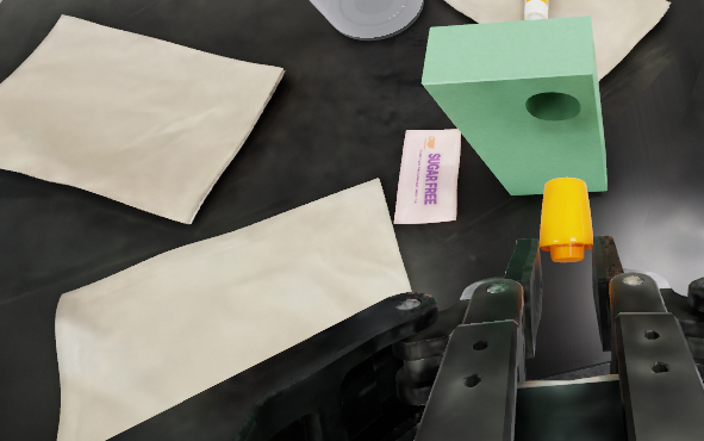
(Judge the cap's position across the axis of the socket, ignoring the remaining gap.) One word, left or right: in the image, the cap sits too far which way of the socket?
right
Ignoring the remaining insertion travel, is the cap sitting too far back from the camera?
Yes.
